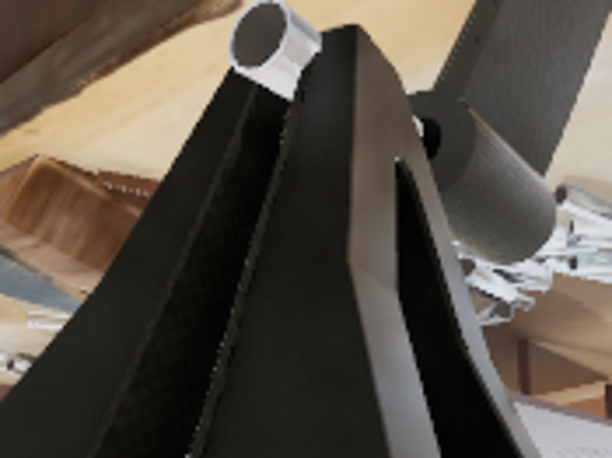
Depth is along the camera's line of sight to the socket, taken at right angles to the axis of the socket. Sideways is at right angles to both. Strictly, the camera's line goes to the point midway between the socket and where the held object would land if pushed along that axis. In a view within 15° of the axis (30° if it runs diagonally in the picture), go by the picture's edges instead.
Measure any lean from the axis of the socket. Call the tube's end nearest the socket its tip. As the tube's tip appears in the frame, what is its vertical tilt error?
Tip tilted up
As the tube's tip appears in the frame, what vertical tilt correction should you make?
Tip tilted down
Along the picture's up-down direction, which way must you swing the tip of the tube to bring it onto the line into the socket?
Downward
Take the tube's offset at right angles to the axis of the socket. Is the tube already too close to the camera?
Yes
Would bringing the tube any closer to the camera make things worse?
Yes
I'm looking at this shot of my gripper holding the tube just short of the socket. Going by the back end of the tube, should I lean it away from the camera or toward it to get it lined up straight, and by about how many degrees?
Away from the camera, 10°
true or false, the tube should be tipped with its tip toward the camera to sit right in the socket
true
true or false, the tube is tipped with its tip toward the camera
false
